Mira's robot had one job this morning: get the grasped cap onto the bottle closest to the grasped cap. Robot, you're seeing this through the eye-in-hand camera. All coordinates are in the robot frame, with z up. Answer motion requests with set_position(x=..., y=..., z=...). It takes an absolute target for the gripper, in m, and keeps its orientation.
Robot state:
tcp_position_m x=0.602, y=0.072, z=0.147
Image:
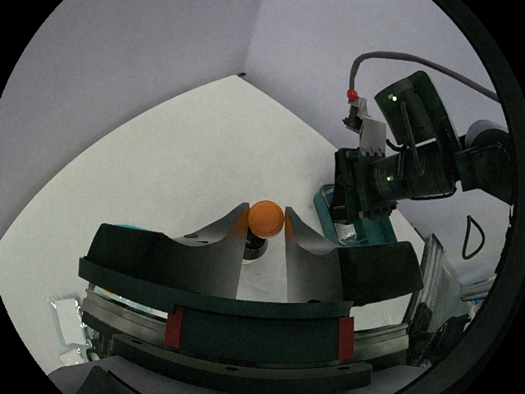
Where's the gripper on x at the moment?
0.602 m
